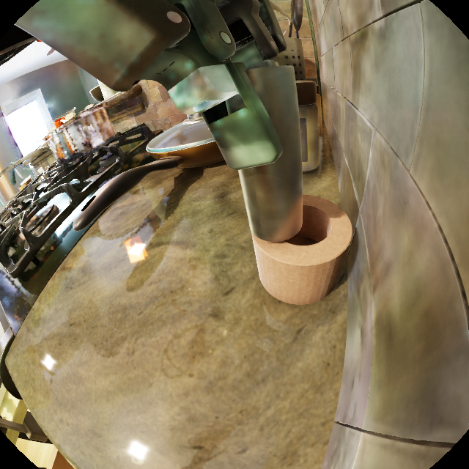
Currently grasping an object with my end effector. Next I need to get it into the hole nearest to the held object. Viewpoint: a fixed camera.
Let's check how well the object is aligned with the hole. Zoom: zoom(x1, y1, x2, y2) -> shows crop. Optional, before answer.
zoom(120, 0, 390, 270)
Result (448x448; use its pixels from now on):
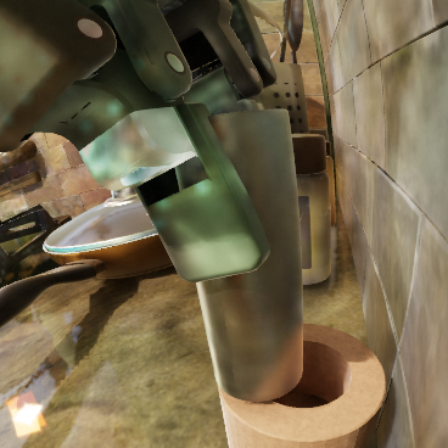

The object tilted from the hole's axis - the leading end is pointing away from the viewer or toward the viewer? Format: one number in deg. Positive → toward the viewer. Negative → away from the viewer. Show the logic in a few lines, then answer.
Leading end at x=258, y=371
50 mm back along its center line: x=241, y=222
If it were straight, that would be at x=242, y=223
The difference has a component of 0.6 px away from the viewer
At about 1.19 px/mm, that's 0.6 / 1.19 = 0.5 mm
Its tail end leans asin(0.5 / 50) = 1° that way, so its leading end points toward the viewer
Answer: 1

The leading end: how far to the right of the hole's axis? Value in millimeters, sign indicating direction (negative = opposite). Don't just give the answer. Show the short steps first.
Leading end at x=258, y=371, hole at x=302, y=370
Gap along the axis ≈ 2.0 mm
Pushed straight in, it lands at x=259, y=375
Its miss has a component of 43.3 px to the left
Scale that way ≈ 2.96 px/mm
Offset = 43.3 / 2.96 = 14.6 mm
Answer: -14.6

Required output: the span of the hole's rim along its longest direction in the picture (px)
99 px

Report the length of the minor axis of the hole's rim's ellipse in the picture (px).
67 px

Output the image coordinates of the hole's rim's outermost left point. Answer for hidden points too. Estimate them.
x=252, y=371

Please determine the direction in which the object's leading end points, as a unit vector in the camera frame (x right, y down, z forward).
[0.19, 0.72, 0.67]

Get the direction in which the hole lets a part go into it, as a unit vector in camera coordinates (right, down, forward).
[0.19, 0.71, 0.68]

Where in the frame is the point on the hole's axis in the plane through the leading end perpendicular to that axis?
x=302, y=366
